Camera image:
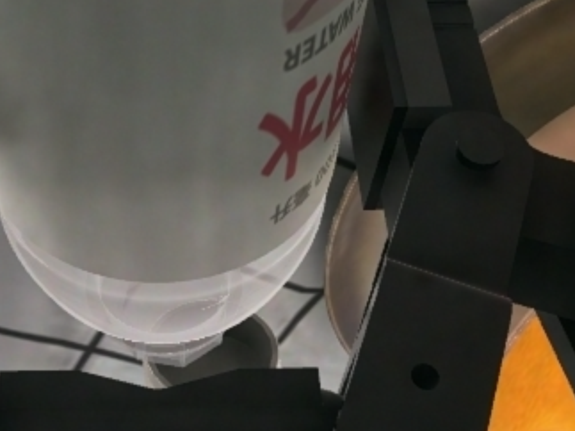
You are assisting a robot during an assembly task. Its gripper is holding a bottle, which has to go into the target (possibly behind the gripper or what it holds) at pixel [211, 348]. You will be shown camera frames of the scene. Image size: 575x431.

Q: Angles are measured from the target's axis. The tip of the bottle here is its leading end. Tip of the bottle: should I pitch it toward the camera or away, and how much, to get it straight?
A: Toward, 13°
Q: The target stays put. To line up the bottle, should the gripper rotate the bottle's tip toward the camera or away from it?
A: Rotate the tip 13° toward the camera.
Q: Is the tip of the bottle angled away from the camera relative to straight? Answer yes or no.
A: yes
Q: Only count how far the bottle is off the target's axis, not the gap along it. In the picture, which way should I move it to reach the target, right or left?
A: right
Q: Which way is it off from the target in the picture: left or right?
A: Left
